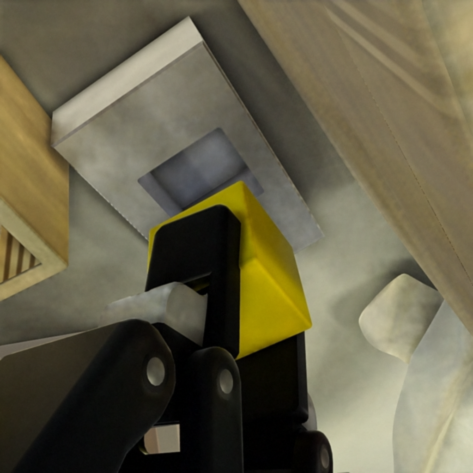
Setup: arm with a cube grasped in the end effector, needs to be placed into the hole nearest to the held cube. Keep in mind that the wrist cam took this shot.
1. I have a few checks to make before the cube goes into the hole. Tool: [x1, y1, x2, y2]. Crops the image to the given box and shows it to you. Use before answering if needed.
[80, 20, 340, 280]
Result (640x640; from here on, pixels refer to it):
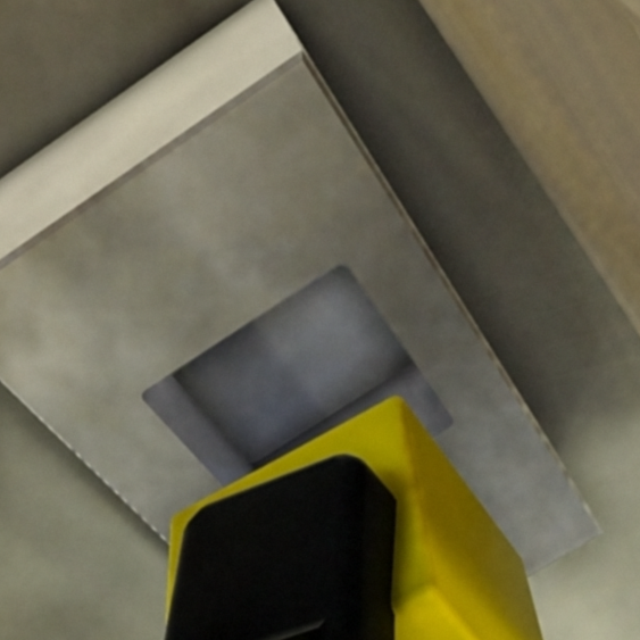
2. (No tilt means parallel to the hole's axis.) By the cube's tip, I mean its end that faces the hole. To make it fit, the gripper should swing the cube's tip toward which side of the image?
Left
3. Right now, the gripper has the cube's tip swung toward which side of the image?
Right
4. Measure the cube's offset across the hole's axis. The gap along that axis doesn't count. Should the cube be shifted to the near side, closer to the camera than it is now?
No
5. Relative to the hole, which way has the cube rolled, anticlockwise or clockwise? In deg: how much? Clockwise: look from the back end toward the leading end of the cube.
1° anticlockwise
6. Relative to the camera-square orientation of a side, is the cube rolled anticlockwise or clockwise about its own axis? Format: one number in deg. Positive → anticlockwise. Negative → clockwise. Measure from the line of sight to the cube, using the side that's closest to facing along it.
27
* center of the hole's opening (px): (304, 409)
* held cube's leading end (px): (352, 537)
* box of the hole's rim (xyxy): [138, 260, 456, 537]
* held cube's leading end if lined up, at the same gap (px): (353, 550)
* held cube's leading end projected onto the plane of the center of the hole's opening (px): (303, 397)
